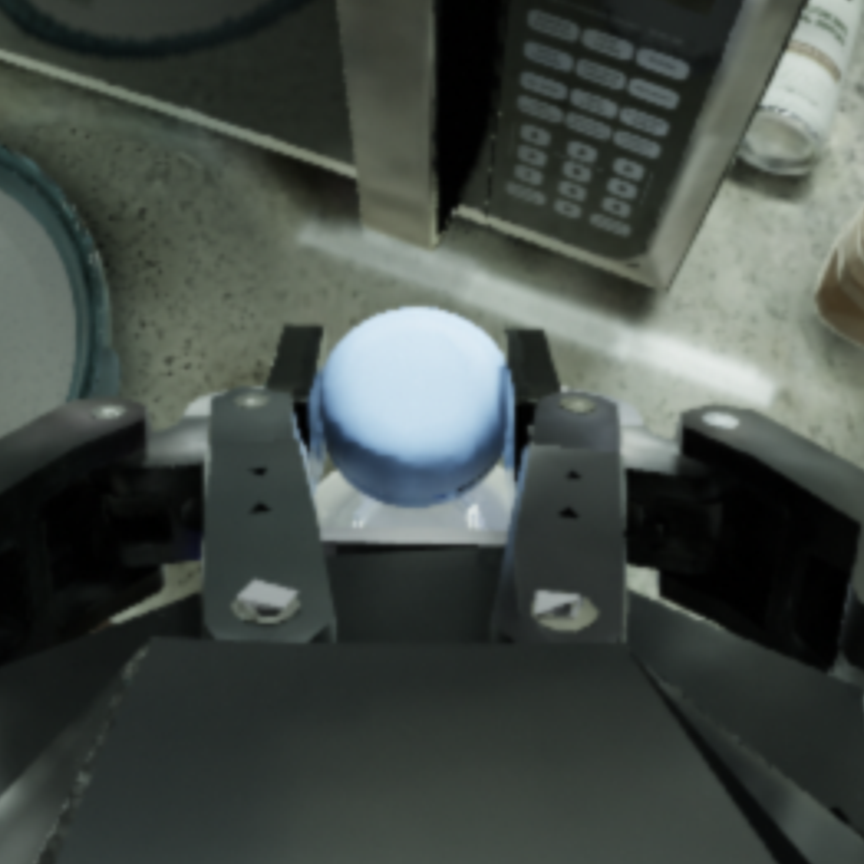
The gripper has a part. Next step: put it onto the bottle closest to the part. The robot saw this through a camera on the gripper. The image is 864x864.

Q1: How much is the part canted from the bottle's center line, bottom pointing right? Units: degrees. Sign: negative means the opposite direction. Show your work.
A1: Bottom at (415, 423)
10 mm back along its center line: (416, 397)
If it were straight, that would be at (415, 405)
The difference has a component of 0.5 px right
At about 6.03 px/mm, that's 0.5 / 6.03 = 0.1 mm
Its top leans asin(0.1 / 10) = 1° that way, so its bottom points left
So: -1
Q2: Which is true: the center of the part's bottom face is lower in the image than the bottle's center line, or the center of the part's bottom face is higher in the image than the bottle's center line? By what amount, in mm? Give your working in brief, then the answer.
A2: Bottom at (415, 423), bottle at (417, 532)
Gap along the axis ≈ 34.3 mm
Pushed straight on, it lands at (416, 473)
Its miss has a component of 58.7 px up in the image
Scale that way ≈ 4.77 px/mm
Offset = 58.7 / 4.77 = 12.3 mm
So: 12.3 mm higher
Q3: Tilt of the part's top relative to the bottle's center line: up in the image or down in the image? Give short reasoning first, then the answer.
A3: Bottom at (415, 423)
10 mm back along its center line: (416, 397)
If it were straight, that would be at (415, 405)
The difference has a component of 8.5 px up in the image
At about 5.71 px/mm, that's 8.5 / 5.71 = 1.5 mm
Its top leans asin(1.5 / 10) = 9° that way, so its bottom points down in the image
So: Up
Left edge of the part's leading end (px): (322, 422)
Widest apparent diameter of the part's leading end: 185 px
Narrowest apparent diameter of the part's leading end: 164 px
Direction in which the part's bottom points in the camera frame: [-0.01, 0.51, 0.86]
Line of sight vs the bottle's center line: 12°
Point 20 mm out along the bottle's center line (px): (416, 510)
